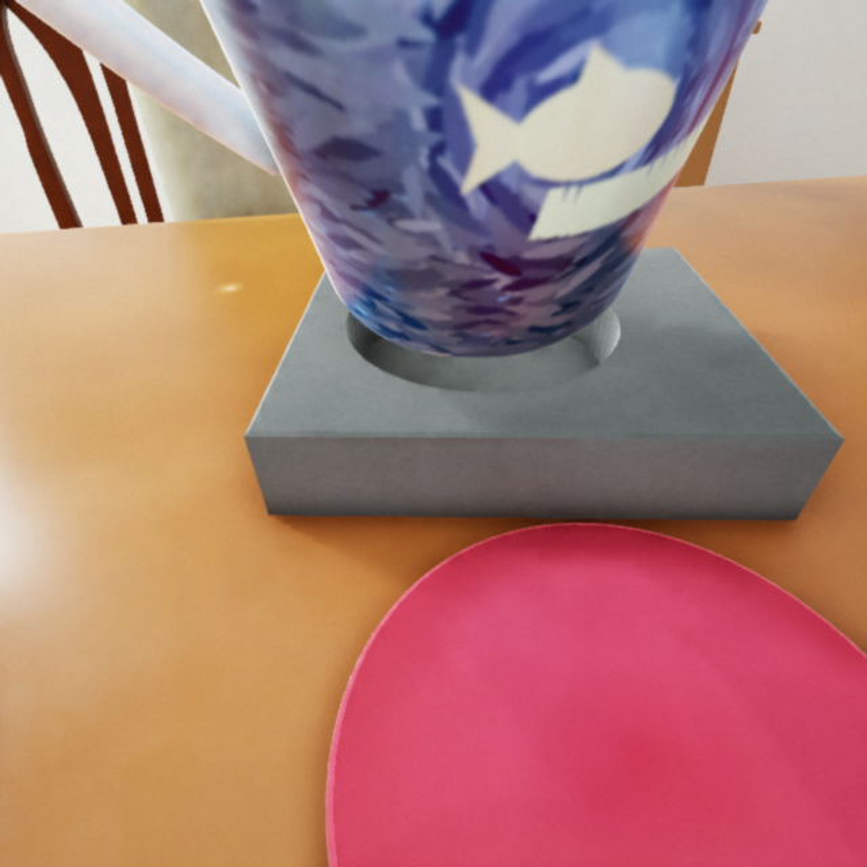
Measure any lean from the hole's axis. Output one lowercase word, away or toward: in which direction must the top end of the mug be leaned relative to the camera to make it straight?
away
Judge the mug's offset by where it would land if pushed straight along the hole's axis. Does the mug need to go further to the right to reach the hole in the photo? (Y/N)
Y
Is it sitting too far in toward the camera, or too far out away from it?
Too far in toward the camera
